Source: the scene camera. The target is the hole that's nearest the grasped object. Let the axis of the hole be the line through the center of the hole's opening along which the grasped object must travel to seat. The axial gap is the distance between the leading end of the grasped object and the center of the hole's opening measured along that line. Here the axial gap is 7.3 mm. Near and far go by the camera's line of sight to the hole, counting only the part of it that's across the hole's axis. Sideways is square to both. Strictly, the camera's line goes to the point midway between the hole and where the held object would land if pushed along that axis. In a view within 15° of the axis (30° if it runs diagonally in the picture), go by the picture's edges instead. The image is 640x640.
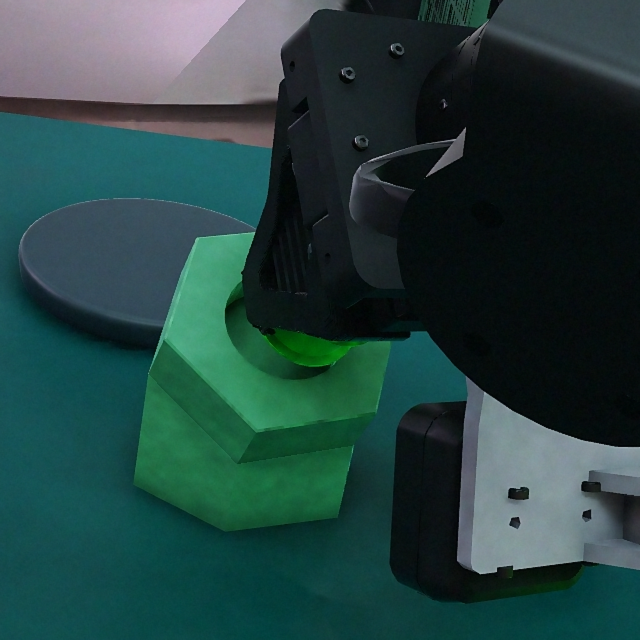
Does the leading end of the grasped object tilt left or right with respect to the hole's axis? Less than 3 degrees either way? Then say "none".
left
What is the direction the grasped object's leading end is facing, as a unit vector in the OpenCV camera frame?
[-0.51, 0.33, 0.80]
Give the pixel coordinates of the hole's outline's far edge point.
[311, 280]
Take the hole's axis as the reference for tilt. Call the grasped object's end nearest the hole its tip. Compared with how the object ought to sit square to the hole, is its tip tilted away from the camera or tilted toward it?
Away from the camera
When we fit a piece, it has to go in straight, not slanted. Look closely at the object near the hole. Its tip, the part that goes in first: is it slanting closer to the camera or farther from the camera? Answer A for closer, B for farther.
B
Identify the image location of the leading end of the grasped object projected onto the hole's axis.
[293, 311]
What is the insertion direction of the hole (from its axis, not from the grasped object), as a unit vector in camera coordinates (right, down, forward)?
[-0.30, 0.50, 0.81]
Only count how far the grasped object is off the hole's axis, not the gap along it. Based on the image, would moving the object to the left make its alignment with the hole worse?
No
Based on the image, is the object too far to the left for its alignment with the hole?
No
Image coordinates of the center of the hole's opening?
[285, 323]
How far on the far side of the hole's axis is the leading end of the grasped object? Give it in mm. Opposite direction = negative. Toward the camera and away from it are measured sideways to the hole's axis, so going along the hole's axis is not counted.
1.8
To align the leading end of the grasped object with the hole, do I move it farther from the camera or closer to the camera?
closer
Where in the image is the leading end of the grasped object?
[301, 310]
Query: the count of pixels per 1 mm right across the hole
3.5
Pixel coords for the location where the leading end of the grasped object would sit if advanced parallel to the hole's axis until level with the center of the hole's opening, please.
[294, 322]
